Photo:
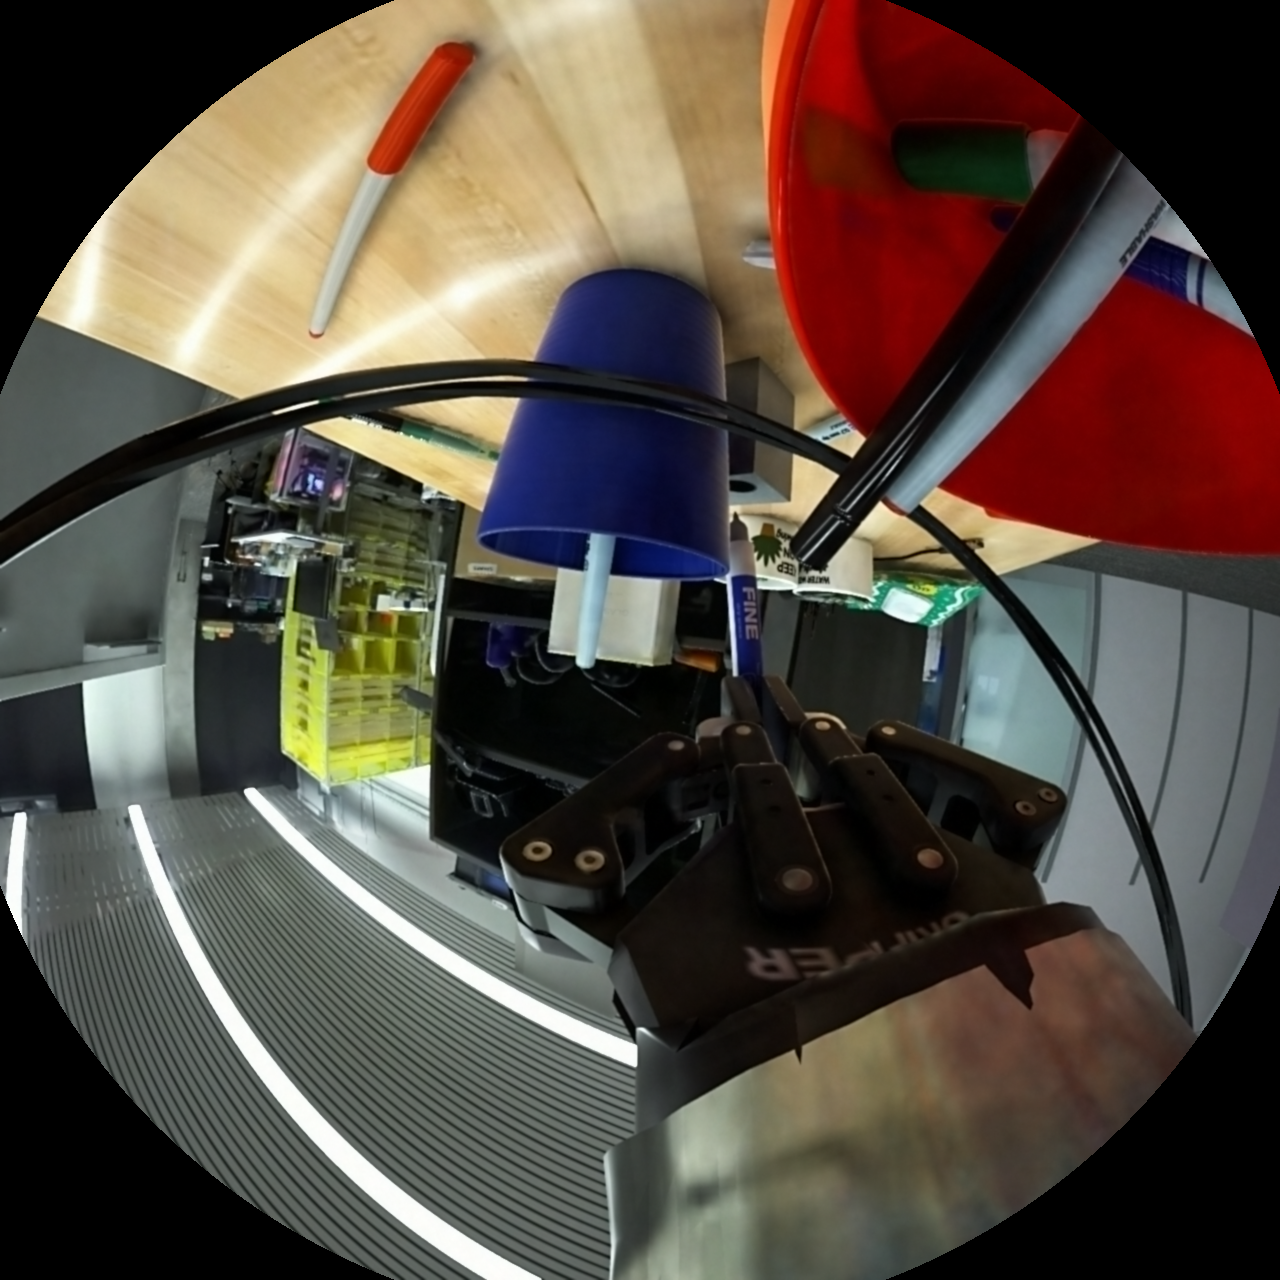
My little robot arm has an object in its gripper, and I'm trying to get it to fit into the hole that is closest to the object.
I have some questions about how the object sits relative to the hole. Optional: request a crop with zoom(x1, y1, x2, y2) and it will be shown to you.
zoom(640, 450, 850, 660)
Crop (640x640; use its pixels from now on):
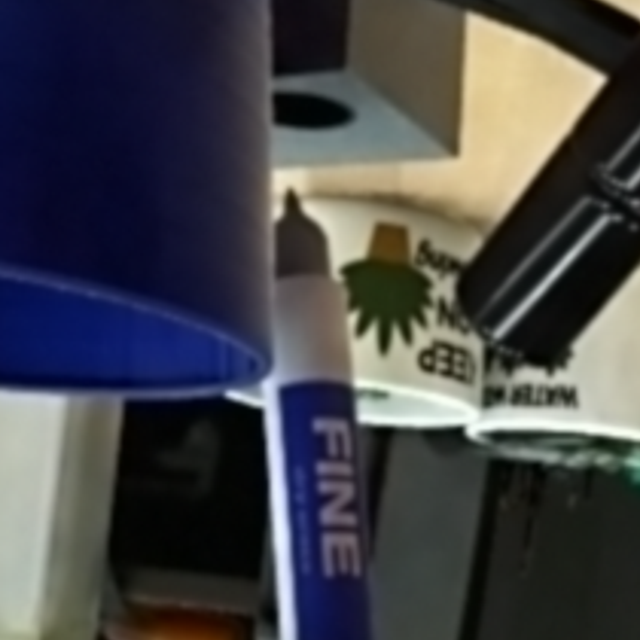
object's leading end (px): (290, 188)
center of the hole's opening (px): (298, 111)
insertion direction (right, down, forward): [0.12, -0.99, -0.01]
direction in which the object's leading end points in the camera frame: [-0.02, -0.98, 0.20]
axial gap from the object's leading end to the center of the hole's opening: 11.2 mm
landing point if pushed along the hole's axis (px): (296, 108)
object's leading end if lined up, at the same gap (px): (291, 190)
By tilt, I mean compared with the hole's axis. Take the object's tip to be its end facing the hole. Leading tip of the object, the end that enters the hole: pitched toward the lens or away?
Away
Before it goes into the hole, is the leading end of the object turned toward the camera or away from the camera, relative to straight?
away
